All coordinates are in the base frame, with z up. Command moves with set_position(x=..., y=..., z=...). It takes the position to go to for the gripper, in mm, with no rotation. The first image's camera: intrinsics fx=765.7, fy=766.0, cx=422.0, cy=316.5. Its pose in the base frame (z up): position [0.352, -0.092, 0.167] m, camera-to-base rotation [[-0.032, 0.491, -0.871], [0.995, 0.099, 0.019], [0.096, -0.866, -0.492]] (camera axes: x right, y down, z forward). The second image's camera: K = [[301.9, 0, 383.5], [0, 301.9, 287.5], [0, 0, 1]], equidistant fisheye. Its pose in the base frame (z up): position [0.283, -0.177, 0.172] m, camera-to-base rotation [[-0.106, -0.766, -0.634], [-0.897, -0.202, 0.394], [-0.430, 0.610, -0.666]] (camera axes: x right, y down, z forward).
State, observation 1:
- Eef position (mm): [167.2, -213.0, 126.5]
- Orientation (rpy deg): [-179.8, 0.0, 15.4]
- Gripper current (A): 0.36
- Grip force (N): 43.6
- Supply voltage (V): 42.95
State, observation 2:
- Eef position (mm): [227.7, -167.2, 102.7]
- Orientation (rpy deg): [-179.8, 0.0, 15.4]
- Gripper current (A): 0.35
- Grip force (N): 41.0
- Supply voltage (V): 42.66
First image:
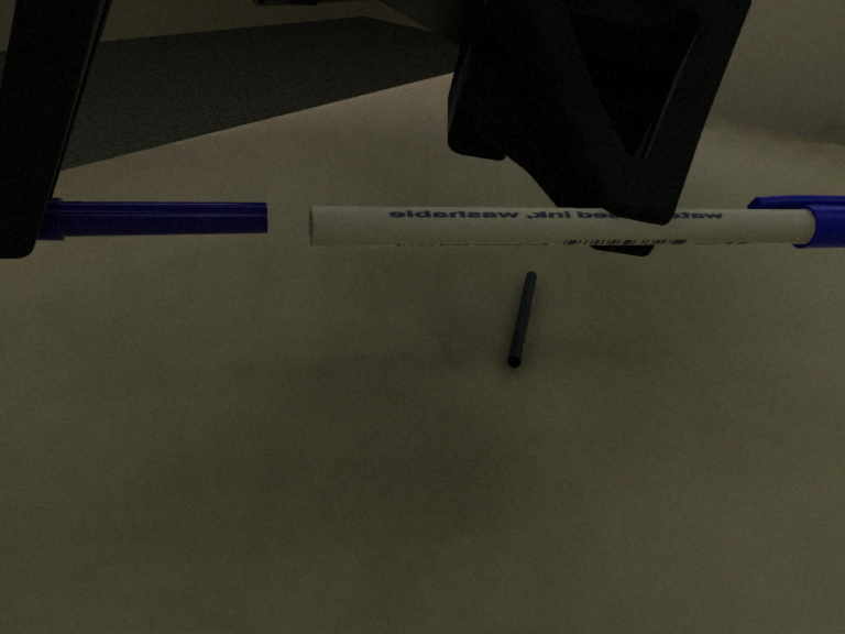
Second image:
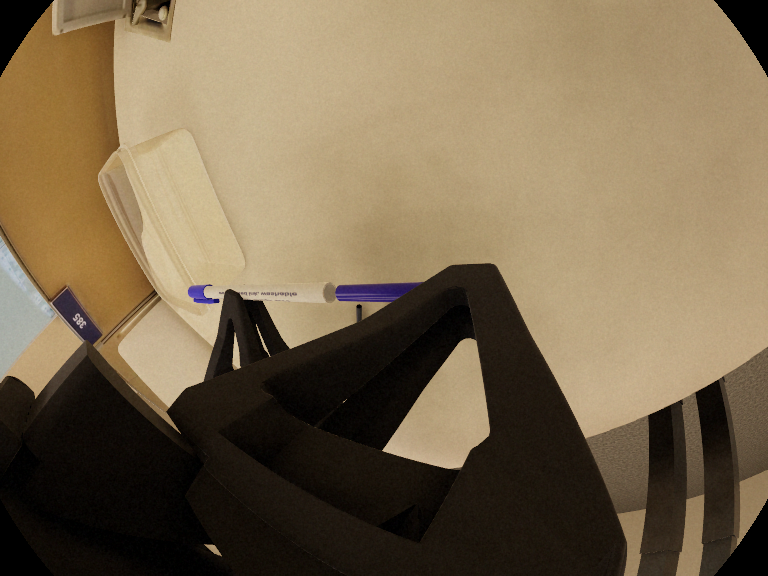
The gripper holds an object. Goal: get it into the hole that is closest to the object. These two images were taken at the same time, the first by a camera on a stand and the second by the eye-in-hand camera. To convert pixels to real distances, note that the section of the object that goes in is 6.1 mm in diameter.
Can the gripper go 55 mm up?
set_position(x=227.7, y=-167.2, z=157.7)
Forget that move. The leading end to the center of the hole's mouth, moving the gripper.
set_position(x=223.3, y=-159.2, z=99.9)
